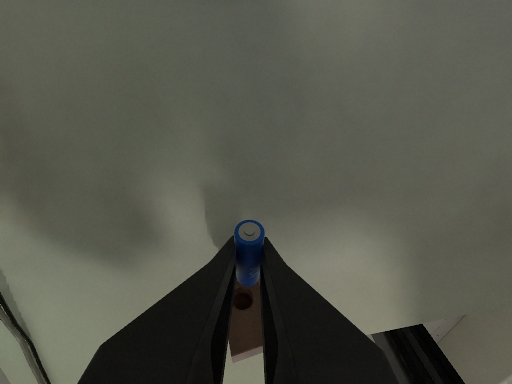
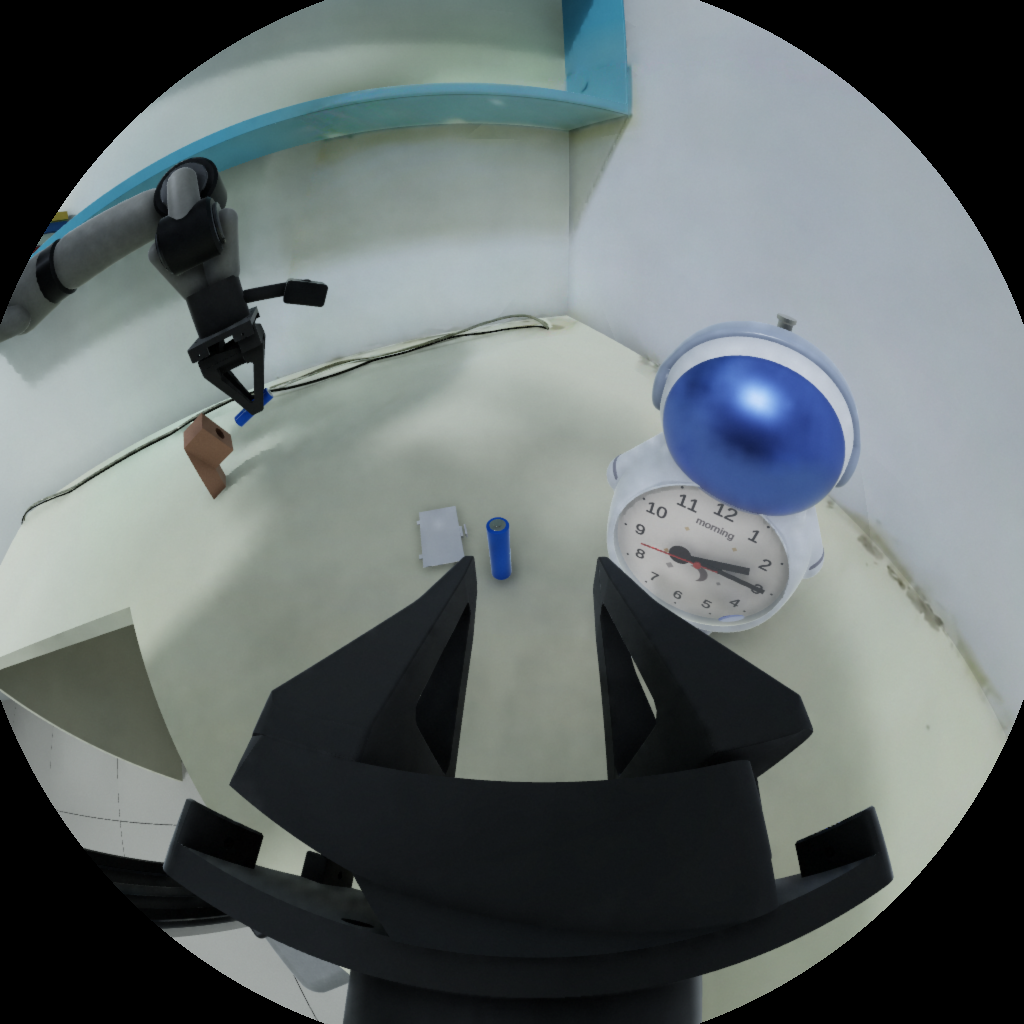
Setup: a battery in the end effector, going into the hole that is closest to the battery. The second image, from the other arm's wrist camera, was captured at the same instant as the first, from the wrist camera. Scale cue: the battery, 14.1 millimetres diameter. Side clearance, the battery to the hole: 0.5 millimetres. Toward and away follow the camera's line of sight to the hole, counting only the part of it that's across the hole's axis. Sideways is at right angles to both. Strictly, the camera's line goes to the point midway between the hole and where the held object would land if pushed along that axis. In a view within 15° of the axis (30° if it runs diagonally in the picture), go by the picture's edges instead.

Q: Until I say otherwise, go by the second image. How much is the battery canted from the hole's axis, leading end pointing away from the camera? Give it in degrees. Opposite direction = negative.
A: 0
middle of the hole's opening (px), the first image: (242, 297)
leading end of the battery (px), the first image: (247, 275)
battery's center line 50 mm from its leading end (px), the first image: (249, 230)
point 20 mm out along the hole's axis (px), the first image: (242, 287)
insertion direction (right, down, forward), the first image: [-0.05, 0.70, 0.71]
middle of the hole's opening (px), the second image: (220, 433)
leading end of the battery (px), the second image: (237, 422)
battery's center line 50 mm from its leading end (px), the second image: (270, 392)
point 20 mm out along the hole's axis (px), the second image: (231, 421)
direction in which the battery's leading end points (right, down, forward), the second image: [-0.79, 0.60, -0.09]
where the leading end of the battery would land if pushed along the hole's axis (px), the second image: (222, 437)
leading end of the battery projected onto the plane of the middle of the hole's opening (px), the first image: (247, 290)
